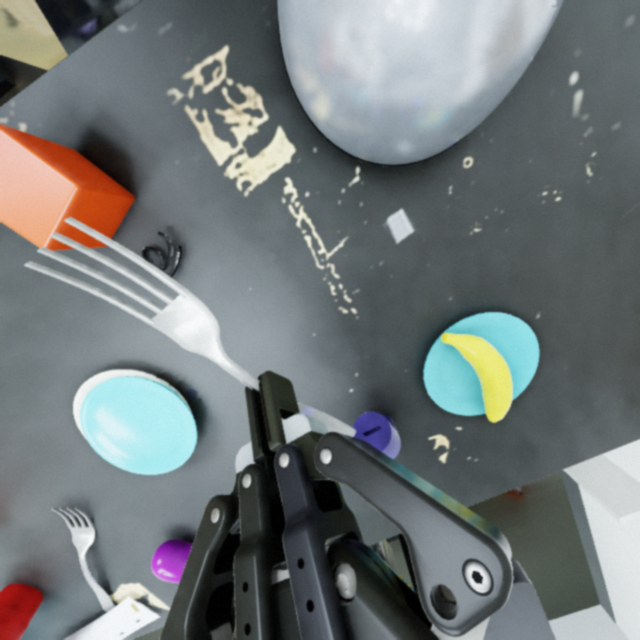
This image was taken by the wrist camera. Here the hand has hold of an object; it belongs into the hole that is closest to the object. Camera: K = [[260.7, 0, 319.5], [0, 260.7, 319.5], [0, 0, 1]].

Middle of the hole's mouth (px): (371,431)
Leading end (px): (350,437)
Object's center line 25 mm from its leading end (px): (331,425)
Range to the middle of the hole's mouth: 22.5 cm
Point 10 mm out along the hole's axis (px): (367,428)
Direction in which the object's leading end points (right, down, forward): [0.57, 0.57, 0.59]
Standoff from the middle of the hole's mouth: 19.4 mm
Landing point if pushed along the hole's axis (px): (358,443)
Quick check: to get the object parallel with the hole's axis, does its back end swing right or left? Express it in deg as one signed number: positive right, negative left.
10.1
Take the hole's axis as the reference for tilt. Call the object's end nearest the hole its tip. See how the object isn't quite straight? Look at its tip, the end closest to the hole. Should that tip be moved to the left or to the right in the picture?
Left
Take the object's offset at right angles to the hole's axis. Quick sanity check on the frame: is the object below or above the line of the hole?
Below
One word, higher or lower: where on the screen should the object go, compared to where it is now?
higher
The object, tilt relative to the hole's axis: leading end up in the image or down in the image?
Down
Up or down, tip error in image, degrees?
Down 5.0°
